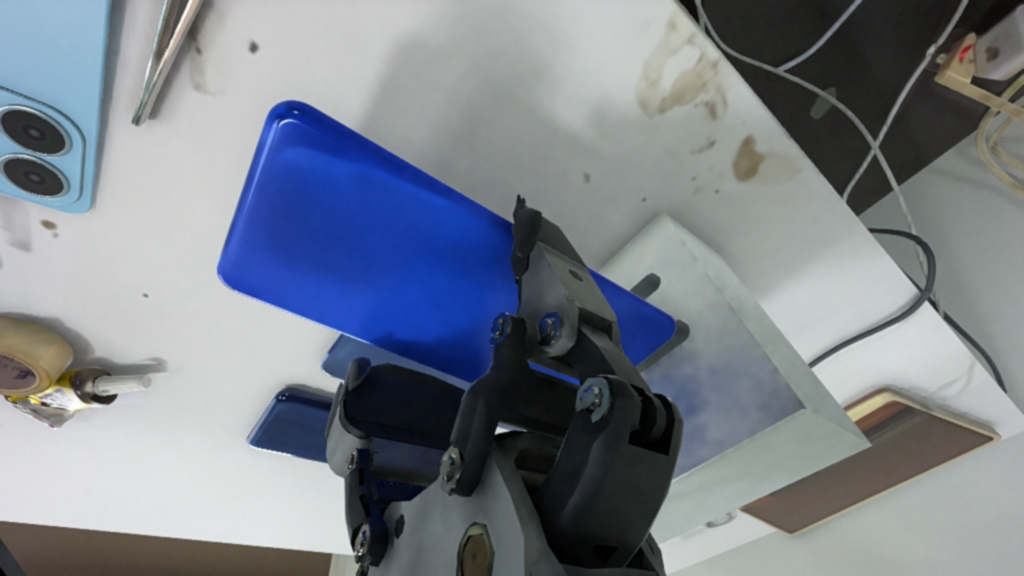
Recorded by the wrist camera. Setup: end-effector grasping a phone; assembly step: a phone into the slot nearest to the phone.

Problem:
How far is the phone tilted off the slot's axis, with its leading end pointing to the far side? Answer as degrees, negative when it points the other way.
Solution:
-5.5
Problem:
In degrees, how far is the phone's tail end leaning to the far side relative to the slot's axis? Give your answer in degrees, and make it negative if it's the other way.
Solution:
+5.5
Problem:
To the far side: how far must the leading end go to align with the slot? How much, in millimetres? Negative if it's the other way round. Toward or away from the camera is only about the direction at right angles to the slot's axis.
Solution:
+3.8
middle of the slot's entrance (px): (620, 374)
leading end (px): (620, 375)
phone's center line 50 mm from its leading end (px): (534, 335)
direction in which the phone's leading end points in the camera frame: [0.82, 0.42, 0.39]
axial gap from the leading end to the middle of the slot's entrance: 3.5 mm
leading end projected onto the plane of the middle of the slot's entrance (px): (625, 378)
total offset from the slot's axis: 3.8 mm
